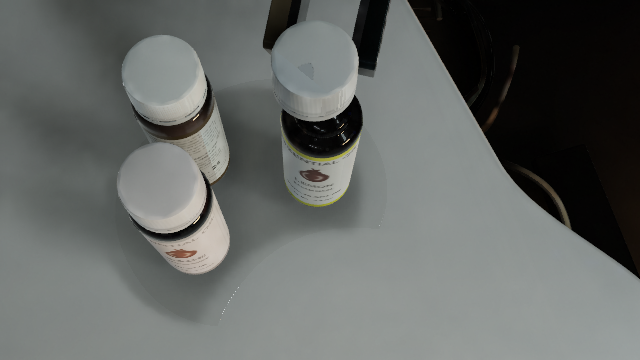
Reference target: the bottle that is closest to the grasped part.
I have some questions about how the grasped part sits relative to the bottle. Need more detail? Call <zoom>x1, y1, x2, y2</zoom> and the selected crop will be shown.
<zoom>200, 0, 370, 170</zoom>
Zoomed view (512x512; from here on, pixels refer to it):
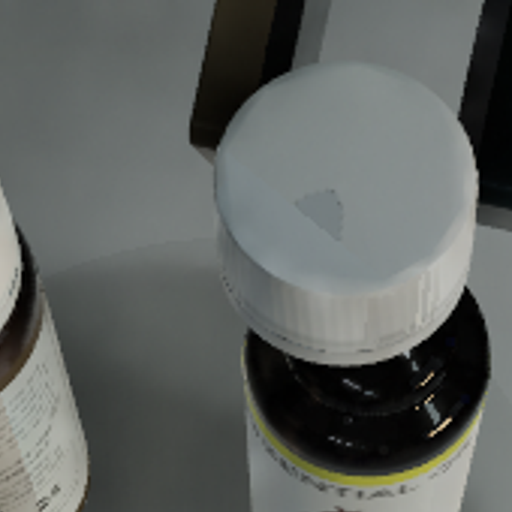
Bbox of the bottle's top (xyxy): [283, 234, 458, 397]
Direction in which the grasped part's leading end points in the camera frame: [-0.02, 0.31, 0.95]
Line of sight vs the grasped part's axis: 25.3 degrees
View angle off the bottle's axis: 22.2 degrees
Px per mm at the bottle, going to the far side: 10.2
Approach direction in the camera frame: [-0.03, 0.28, 0.96]
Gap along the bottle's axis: 14.6 mm
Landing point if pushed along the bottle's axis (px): [340, 314]
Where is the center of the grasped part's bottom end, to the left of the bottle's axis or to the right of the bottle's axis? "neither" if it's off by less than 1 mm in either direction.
Left
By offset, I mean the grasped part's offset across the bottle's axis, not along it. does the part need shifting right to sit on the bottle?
yes
